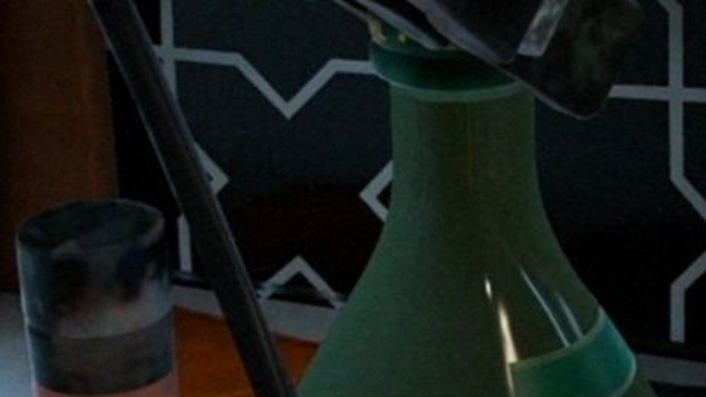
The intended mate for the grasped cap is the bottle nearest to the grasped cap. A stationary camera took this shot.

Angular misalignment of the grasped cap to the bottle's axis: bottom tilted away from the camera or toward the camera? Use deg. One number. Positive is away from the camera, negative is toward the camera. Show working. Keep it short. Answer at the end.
If it were straight, the grasped cap would be seen about 73° from end-on
It's seen about 72° from end-on
Its rear end leans 73 - 72 = 1° toward the camera, so its bottom points away from the camera
Final answer: 1
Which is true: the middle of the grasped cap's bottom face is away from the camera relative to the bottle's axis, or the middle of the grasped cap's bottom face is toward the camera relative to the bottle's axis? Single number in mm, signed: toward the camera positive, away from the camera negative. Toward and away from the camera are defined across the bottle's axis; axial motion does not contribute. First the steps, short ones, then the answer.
Bottom at (460, 66), bottle at (461, 80)
Gap along the axis ≈ 4.3 mm
Pushed straight on, it lands at (461, 90)
Its miss has a component of 9.7 px toward the camera
Scale that way ≈ 1.7 px/mm
Offset = 9.7 / 1.7 = 5.7 mm
Final answer: 5.7
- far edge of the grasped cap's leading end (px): (459, 39)
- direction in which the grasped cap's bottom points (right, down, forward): [0.06, 0.93, 0.37]
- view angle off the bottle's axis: 73°
